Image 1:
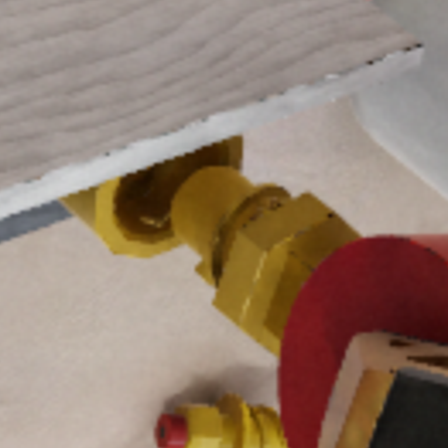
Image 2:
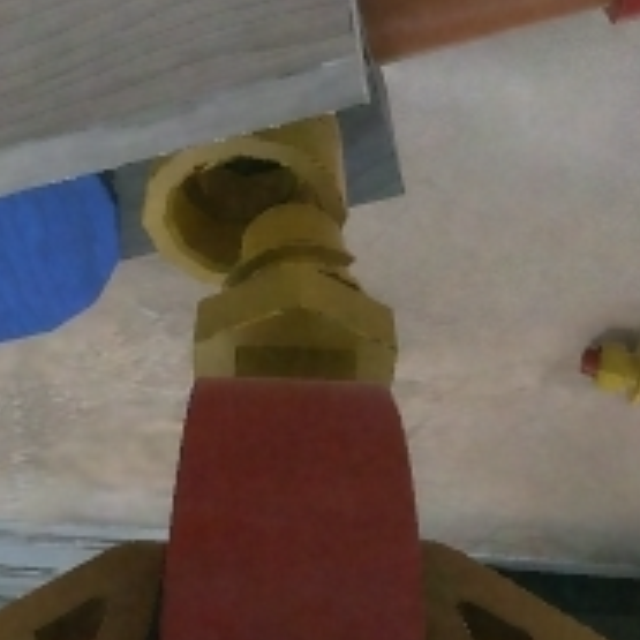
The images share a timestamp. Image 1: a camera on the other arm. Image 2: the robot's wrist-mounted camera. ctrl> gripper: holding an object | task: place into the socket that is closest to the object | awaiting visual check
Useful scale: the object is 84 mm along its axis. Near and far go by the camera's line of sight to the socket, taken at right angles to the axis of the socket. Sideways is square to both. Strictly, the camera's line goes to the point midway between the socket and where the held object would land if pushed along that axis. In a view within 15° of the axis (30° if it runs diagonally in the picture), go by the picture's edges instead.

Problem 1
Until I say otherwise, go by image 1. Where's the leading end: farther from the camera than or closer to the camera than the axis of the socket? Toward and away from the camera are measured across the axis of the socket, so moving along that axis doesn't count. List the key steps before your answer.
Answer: Image 1: leading end at [202, 200], socket at [171, 184]
Image 2: leading end at [293, 238], socket at [244, 219]
Let g be the gap along the axis, d the offset away from image 1's camera, and s the offset downward in image 1
s ≈ -1.6 mm
In image 1 it looks 5.5 mm out along the axis: 0.77 g + 0.64 d = 5.5
In image 2 it looks 7.3 mm across the axis (right is positive): 0.86 d - 0.51 s = 7.3
Solving: g = 0.9 mm, d = 7.5 mm
Final answer: farther

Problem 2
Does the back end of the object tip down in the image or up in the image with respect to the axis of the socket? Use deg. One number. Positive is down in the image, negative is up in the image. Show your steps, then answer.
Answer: Leading end at [202, 200]
30 mm back along its center line: [311, 290]
If it were straight, that would be at [310, 299]
The difference has a component of 7.1 px up in the image
At about 6.22 px/mm, that's 7.1 / 6.22 = 1.1 mm
Its back end leans asin(1.1 / 30) = 2° that way, so its leading end points down in the image
Final answer: -2

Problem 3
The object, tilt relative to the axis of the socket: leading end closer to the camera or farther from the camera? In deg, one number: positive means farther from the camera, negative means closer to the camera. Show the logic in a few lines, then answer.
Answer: Leading end at [202, 200]
30 mm back along its center line: [311, 290]
If it were straight, that would be at [310, 299]
The difference has a component of 5.0 px closer to the camera
At about 3.6 px/mm, that's 5.0 / 3.6 = 1.4 mm
Its back end leans asin(1.4 / 30) = 3° that way, so its leading end points farther from the camera
Final answer: 3

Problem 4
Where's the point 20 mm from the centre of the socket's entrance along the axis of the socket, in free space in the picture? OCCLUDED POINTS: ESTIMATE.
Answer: [243, 250]

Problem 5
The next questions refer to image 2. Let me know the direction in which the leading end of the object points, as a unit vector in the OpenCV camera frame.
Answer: [-0.02, -0.65, 0.76]

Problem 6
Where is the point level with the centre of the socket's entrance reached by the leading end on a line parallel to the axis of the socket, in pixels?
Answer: [293, 235]

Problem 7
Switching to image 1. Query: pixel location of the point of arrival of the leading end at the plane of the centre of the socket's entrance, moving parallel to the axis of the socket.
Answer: [199, 197]

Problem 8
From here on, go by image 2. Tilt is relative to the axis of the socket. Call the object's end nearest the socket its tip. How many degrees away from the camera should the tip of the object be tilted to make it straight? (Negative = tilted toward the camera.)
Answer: -3°
